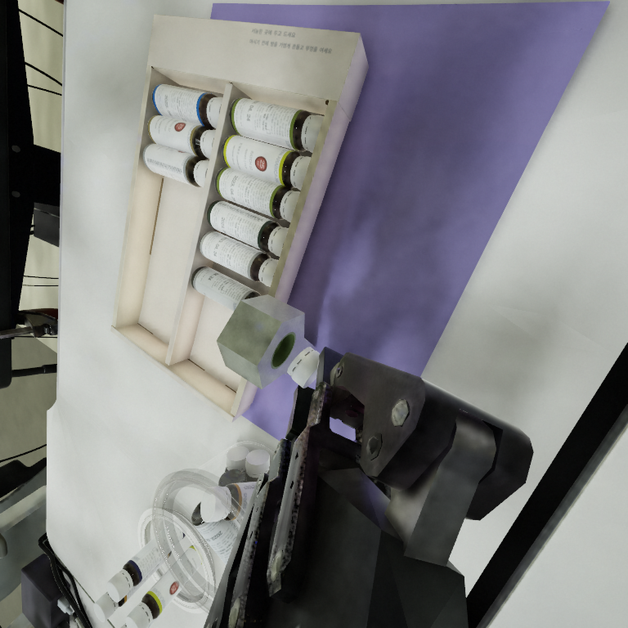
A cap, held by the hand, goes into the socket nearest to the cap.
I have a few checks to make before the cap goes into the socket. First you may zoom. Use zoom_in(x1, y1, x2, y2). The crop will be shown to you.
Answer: zoom_in(260, 320, 360, 420)
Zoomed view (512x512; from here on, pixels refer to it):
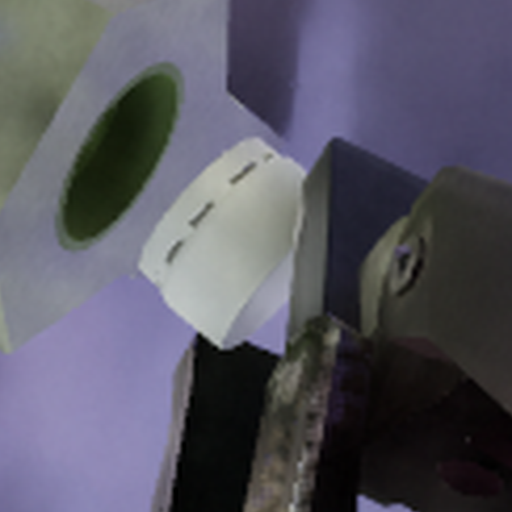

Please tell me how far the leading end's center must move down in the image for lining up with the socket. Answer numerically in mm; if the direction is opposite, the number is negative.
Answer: -0.3
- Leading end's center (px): x=201, y=204
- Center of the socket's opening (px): x=122, y=157
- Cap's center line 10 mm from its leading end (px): x=263, y=260
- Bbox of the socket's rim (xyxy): [64, 73, 177, 240]
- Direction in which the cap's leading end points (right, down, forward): [-0.74, -0.60, 0.30]
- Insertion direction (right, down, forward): [-0.84, -0.42, 0.34]
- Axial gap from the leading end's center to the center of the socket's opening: 11.6 mm
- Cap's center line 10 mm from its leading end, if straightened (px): x=272, y=245
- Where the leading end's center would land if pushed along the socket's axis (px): x=121, y=159
